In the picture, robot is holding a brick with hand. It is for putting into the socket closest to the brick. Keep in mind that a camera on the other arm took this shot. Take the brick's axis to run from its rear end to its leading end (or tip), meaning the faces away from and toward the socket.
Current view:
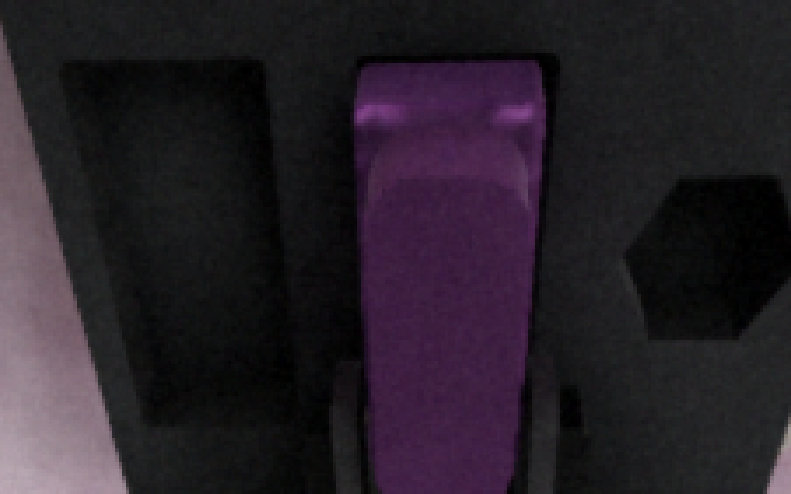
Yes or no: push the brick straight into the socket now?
Yes. It's lined up and straight, so slide it straight in.
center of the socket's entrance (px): [449, 266]
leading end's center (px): [446, 262]
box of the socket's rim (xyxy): [350, 52, 561, 426]
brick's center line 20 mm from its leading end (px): [445, 316]
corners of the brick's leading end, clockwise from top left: [358, 63], [542, 59], [515, 416], [374, 417]
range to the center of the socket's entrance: 22.4 cm
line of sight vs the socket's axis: 26 degrees
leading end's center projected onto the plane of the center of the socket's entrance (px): [446, 258]
